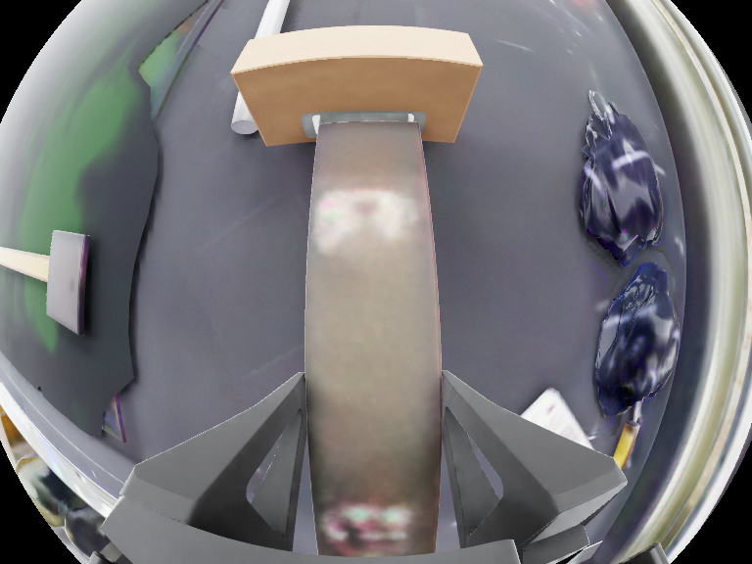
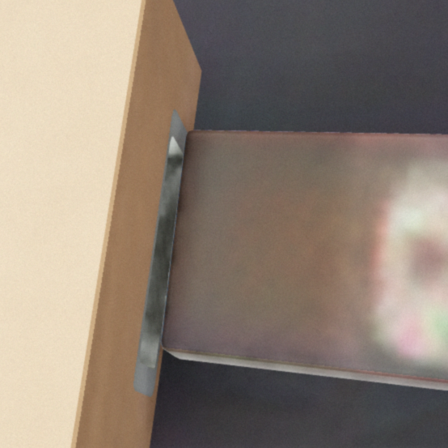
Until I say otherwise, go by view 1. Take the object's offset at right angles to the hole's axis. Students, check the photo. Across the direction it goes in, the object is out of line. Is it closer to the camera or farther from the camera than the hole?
Farther
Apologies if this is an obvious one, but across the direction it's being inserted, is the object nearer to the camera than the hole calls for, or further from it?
further
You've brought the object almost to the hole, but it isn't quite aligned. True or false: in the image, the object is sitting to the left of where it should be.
False
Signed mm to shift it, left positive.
3 mm
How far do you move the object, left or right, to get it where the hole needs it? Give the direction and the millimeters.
3 mm left
